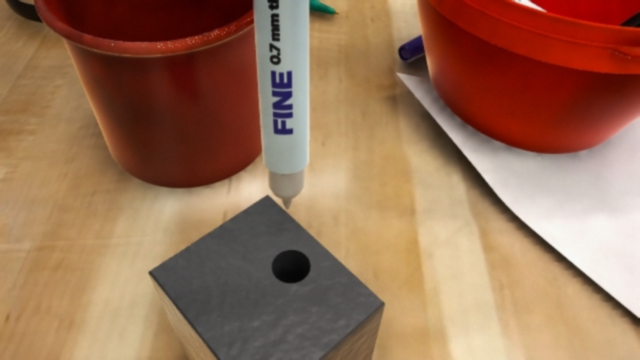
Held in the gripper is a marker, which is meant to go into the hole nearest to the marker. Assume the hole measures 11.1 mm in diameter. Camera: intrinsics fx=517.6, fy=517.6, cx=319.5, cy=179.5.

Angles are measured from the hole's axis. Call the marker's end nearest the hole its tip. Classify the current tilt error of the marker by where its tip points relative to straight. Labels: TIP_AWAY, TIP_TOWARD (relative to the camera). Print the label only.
TIP_TOWARD
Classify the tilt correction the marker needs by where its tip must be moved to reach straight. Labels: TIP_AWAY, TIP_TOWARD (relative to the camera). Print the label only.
TIP_AWAY
